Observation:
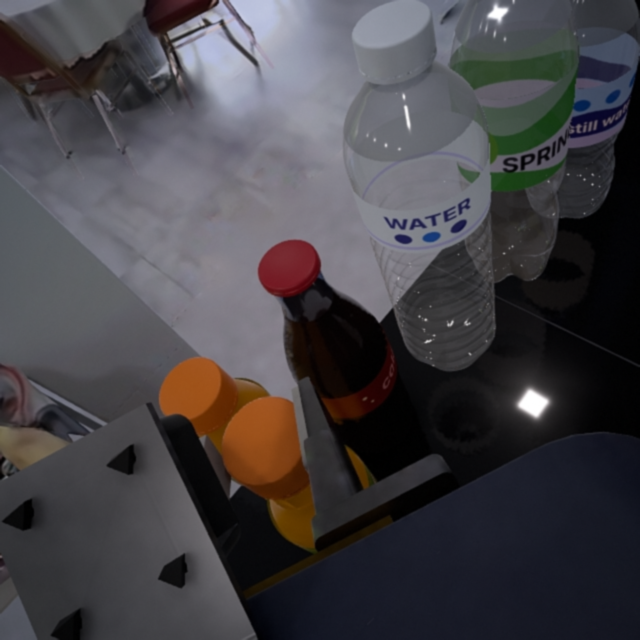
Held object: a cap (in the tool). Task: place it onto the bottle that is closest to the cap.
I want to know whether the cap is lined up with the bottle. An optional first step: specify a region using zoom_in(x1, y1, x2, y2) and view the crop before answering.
zoom_in(220, 380, 370, 530)
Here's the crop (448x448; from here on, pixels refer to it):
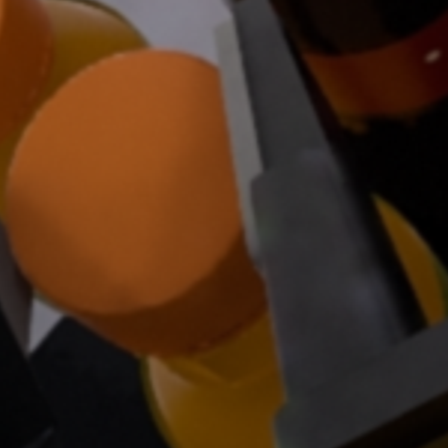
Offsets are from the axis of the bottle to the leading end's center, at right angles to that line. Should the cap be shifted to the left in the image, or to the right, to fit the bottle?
It should be shifted to the left.
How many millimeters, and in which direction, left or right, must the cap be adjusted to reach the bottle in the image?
3.1 mm, left
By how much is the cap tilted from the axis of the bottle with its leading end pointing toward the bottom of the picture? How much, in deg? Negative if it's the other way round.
0
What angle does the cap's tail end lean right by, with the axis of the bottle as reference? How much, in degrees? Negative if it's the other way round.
0
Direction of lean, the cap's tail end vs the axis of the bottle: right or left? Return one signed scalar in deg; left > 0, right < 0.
0
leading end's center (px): [184, 222]
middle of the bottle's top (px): [198, 255]
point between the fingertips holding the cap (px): [122, 149]
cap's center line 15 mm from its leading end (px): [137, 182]
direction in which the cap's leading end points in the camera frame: [0.30, 0.52, 0.80]
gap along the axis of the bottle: 13.6 mm
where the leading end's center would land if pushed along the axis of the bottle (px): [221, 254]
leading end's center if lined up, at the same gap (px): [160, 223]
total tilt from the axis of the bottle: 0°
